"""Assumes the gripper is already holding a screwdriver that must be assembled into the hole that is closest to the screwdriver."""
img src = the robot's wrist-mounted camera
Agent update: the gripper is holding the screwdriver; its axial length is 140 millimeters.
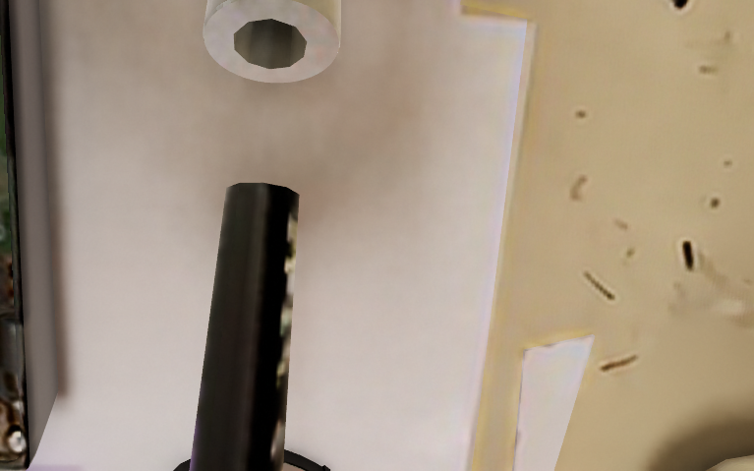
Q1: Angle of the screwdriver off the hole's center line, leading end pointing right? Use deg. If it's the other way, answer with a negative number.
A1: 1
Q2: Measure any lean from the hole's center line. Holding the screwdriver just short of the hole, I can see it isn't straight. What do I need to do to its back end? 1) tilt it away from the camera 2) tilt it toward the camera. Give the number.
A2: 2
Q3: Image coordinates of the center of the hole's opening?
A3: (271, 45)
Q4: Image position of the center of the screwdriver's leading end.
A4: (263, 192)
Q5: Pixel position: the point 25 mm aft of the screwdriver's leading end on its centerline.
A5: (243, 410)
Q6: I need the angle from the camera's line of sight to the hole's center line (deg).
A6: 53°
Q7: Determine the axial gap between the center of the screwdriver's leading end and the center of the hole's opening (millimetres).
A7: 23 mm
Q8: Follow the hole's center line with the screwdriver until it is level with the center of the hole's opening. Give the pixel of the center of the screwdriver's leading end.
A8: (275, 45)
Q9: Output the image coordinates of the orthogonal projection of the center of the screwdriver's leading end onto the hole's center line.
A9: (258, 192)
